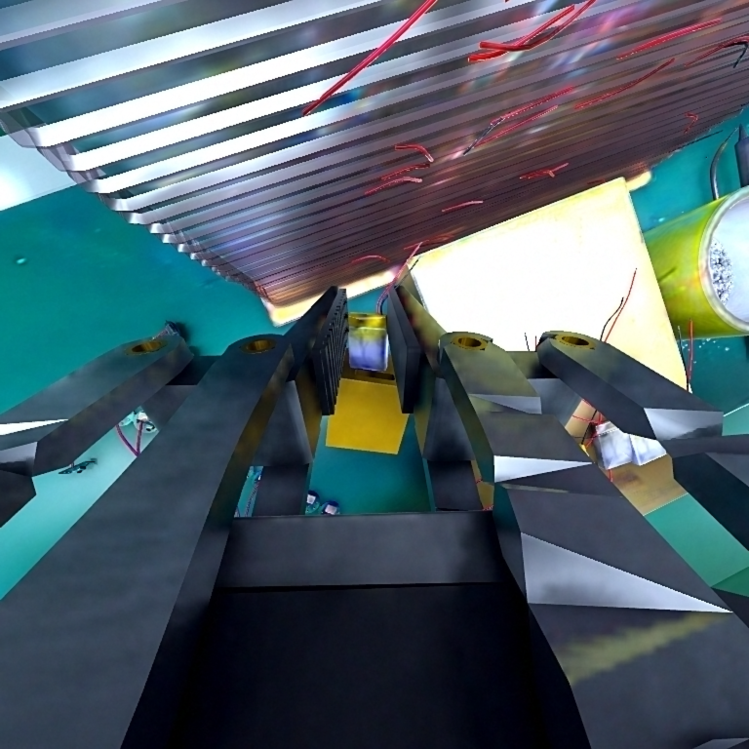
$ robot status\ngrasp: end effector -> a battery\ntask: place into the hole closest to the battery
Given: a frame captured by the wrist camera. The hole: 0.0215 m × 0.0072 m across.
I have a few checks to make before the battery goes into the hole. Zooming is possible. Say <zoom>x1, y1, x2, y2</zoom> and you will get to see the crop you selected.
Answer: <zoom>290, 230, 530, 470</zoom>
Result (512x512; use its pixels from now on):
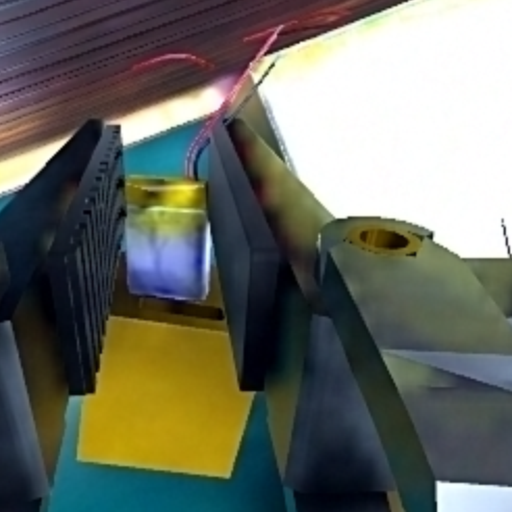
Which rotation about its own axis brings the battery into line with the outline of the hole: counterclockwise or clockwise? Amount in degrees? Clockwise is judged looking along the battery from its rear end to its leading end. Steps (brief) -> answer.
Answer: Across its leading end, its midline runs from (131, 290) to (207, 298)
Matched to the hole, that would run from (129, 294) to (207, 293)
So it's rolled about 14° clockwise
=> counterclockwise, 14 degrees
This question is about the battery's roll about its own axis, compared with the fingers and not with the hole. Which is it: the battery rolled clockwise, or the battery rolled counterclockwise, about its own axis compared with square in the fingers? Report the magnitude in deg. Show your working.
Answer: Across its leading end, its midline runs from (131, 290) to (207, 298)
Square in the fingers, that would run from (129, 294) to (207, 293)
So it's rolled about 15° clockwise
=> clockwise, 15 degrees
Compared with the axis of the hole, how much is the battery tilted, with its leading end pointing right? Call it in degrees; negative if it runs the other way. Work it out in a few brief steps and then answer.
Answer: Leading end at (168, 294)
50 mm back along its center line: (164, 75)
If it were straight, that would be at (206, 79)
The difference has a component of 42.3 px left
At about 4.87 px/mm, that's 42.3 / 4.87 = 8.7 mm
Its rear end leans asin(8.7 / 50) = 10° that way, so its leading end points right
=> 10
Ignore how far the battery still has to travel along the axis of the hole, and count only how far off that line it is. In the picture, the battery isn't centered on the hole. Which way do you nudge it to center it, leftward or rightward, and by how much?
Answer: Rightward, 4.0 mm
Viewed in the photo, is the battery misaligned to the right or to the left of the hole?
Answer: Left
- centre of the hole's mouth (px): (181, 308)
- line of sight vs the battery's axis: 63 degrees
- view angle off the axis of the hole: 63 degrees
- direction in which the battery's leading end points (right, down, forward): [0.01, 0.88, 0.48]
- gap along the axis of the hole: 1.7 mm
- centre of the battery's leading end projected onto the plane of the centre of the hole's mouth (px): (167, 300)
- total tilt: 10 degrees
